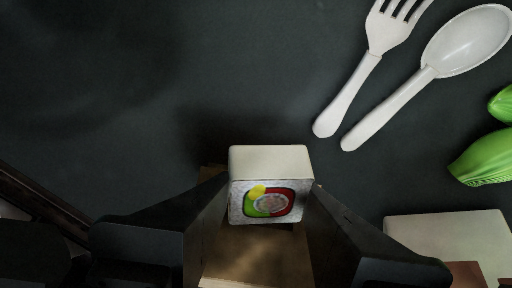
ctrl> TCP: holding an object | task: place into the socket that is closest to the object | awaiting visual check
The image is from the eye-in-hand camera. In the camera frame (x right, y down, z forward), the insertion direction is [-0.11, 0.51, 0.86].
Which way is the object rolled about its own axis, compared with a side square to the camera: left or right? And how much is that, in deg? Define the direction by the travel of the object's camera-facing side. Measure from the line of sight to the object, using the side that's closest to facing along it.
13° right
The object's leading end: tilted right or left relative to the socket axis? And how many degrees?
6° right
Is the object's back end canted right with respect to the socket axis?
no
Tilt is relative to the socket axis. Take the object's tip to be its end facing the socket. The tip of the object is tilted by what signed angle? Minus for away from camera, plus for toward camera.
+12°
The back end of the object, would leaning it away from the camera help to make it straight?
No
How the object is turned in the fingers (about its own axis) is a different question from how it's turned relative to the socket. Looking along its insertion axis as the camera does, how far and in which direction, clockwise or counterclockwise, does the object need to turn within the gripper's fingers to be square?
It needs to turn 10° clockwise in the fingers.
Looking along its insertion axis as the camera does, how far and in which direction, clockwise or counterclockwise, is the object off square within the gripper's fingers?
It's 10° counterclockwise off square in the fingers.
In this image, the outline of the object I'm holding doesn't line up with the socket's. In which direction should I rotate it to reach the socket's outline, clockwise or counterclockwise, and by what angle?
Clockwise, 11°.
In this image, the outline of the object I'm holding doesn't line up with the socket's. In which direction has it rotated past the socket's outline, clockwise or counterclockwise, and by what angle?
Counterclockwise, 11°.
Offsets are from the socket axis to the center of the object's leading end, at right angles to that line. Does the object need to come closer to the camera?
No.
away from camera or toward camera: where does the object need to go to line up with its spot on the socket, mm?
away from camera, 2.6 mm
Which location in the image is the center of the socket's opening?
[266, 206]
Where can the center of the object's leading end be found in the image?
[262, 206]
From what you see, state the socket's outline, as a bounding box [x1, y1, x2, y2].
[227, 181, 302, 232]
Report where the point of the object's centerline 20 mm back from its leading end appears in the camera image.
[266, 183]
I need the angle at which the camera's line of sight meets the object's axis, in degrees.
34
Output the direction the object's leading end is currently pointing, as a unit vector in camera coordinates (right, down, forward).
[-0.07, 0.69, 0.72]
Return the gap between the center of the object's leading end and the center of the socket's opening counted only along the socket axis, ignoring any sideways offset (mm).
4.9
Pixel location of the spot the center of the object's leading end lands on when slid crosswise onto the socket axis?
[267, 203]
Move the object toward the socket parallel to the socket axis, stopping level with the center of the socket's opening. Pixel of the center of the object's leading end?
[261, 209]
